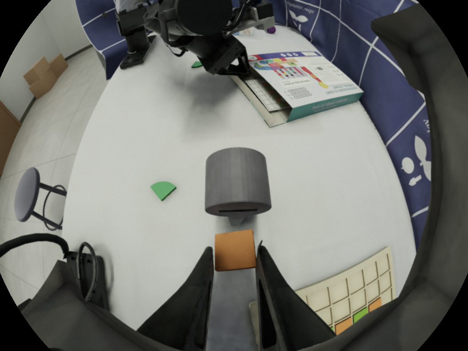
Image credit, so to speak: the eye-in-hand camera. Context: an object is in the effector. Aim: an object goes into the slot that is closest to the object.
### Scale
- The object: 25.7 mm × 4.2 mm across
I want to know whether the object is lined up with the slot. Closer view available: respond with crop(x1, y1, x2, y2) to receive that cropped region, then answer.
crop(190, 170, 290, 270)
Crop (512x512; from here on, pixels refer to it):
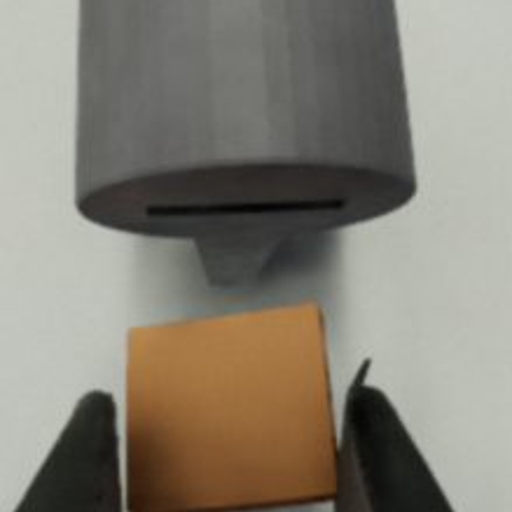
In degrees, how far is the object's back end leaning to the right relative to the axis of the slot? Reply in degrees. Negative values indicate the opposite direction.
1
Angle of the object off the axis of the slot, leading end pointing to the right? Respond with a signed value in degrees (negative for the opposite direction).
-1
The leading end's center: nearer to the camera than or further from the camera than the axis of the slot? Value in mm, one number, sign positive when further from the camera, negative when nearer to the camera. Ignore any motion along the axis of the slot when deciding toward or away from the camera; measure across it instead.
0
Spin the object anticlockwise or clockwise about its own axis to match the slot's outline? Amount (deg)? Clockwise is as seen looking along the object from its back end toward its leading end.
14° clockwise
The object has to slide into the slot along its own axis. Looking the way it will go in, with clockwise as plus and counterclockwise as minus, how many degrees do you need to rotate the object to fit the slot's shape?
+14°
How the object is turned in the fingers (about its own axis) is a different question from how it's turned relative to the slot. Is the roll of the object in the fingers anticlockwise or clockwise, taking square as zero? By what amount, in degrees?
14° anticlockwise
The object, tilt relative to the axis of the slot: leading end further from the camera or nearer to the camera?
Further
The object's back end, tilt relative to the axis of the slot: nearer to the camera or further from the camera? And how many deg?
20° nearer
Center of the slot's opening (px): (246,208)
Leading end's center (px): (223,321)
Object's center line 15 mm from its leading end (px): (229,427)
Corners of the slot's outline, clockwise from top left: (144,206), (349,199), (342,208), (147,215)
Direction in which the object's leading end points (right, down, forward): [-0.05, -0.71, 0.70]
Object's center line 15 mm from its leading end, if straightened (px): (228,433)
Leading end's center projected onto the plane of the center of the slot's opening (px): (219,209)
